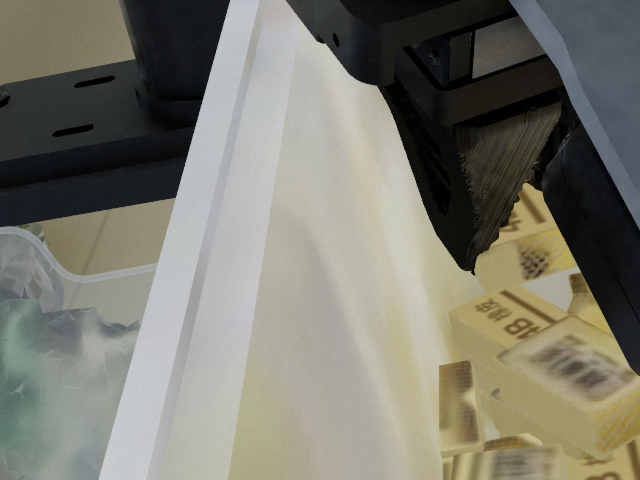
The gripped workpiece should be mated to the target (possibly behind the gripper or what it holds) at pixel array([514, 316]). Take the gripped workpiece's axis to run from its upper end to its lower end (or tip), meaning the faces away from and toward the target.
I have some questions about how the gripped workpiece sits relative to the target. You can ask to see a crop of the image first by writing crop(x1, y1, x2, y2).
crop(390, 160, 640, 410)
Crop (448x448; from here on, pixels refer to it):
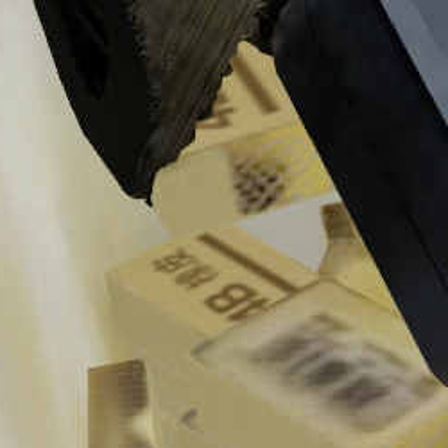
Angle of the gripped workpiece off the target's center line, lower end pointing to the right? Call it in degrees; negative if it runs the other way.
0
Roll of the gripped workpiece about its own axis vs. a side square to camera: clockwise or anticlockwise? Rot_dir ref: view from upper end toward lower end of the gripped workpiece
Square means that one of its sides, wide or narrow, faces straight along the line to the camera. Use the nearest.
Anticlockwise
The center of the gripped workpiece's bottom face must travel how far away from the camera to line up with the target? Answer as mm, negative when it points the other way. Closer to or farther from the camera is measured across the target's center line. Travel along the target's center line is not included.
-2.9
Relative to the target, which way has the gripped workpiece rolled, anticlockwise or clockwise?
Clockwise
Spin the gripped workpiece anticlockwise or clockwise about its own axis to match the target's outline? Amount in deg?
Anticlockwise, 18°
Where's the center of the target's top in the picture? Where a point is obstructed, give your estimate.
(222, 279)
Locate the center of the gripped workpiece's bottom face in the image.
(216, 157)
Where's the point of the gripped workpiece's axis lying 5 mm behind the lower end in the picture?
(209, 122)
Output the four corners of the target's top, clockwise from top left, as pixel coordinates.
(99, 271), (217, 210), (351, 288), (227, 355)
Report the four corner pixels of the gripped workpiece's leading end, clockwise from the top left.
(99, 124), (257, 75), (342, 192), (172, 246)
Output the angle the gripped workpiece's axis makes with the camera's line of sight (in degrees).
59°
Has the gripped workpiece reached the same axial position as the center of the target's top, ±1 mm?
No
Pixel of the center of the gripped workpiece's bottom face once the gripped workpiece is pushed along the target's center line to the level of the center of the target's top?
(238, 264)
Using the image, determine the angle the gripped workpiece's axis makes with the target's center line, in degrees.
1°
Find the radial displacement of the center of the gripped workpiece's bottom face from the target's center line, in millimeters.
3.7 mm
